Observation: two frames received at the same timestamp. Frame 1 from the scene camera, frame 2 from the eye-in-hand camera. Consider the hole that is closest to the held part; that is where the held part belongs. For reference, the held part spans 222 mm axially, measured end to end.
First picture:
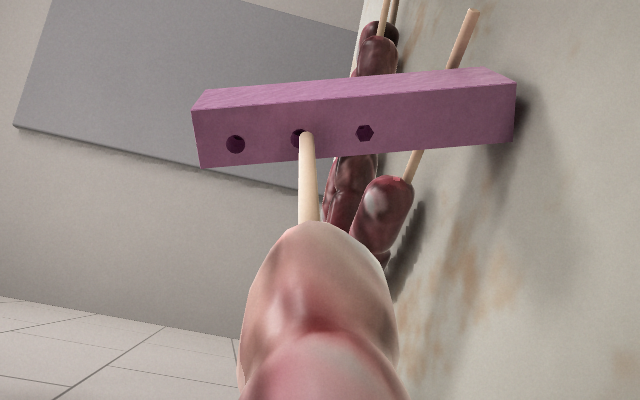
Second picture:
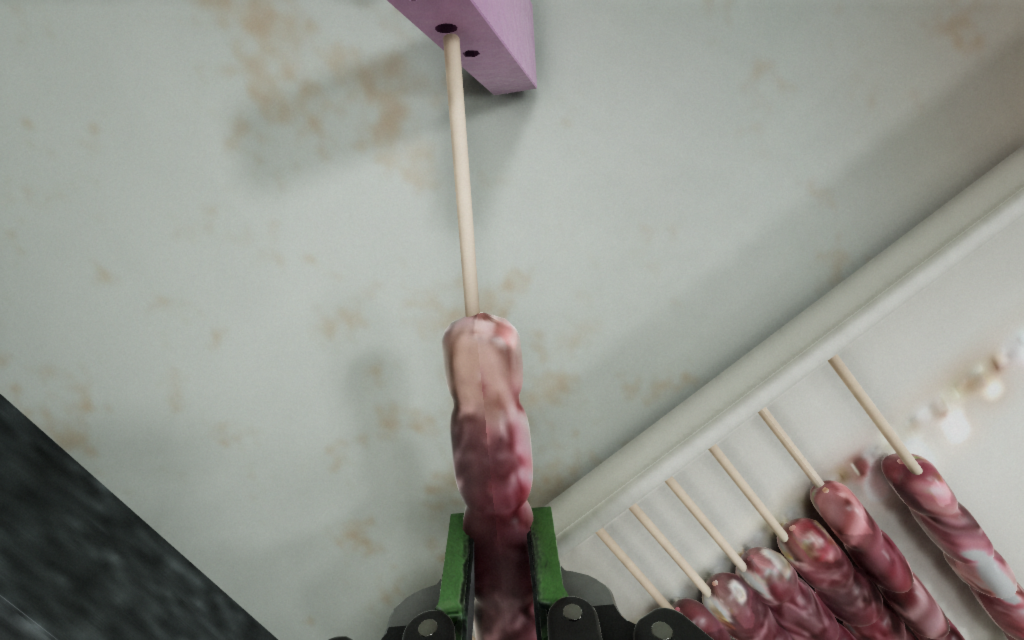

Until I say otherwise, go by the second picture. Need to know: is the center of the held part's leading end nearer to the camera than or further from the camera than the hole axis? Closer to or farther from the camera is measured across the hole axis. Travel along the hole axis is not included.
further
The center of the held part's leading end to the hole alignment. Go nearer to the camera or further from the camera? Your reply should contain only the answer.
nearer
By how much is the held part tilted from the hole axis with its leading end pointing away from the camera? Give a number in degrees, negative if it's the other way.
+1
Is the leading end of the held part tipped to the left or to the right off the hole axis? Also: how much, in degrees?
0°
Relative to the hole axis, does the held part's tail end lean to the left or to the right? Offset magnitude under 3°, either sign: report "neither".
neither
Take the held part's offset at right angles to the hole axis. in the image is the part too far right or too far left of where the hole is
too far right
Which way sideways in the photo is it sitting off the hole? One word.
right
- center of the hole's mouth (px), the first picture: (300, 138)
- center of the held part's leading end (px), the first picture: (306, 138)
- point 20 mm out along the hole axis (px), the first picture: (301, 162)
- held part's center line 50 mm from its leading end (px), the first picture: (310, 211)
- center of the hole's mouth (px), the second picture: (446, 28)
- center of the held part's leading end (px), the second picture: (450, 36)
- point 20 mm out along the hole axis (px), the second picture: (454, 113)
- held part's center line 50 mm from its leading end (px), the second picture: (470, 234)
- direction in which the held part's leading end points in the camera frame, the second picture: [-0.08, -0.98, -0.19]
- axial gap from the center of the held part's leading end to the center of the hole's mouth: 1.2 mm
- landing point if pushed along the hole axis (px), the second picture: (450, 31)
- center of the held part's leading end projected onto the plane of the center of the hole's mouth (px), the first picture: (306, 137)
